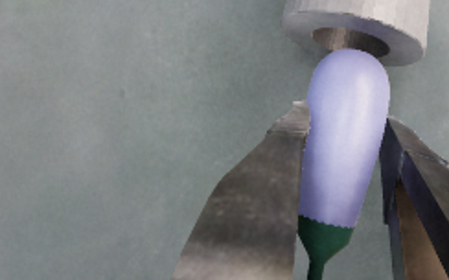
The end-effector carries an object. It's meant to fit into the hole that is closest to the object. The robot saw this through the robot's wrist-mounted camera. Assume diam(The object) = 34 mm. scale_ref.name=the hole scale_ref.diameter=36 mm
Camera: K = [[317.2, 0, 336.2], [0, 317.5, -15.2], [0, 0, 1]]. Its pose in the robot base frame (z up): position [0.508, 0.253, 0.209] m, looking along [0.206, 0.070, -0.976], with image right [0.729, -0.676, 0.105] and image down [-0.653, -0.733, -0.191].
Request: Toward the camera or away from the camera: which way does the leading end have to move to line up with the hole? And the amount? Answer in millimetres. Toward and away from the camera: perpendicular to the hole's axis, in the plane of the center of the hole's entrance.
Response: Can't tell exactly from this view: somewhere between 10.0 mm toward and 2.0 mm away. A closer look or another angle would help.

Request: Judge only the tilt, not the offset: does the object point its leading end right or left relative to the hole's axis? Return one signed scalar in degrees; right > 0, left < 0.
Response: 0

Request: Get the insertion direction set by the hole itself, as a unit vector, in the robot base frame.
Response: [0.81, 0.52, -0.27]

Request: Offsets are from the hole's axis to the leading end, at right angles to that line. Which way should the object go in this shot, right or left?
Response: It should go left.

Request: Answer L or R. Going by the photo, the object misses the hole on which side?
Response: R

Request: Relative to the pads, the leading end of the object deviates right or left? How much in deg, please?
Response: 3 degrees right

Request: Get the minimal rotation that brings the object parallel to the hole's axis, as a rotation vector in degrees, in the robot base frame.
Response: [0, -1, 0]
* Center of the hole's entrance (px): (350,43)
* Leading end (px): (356,51)
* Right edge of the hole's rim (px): (390,52)
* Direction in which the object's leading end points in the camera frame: [0.20, -0.86, 0.47]
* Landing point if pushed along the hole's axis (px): (357,46)
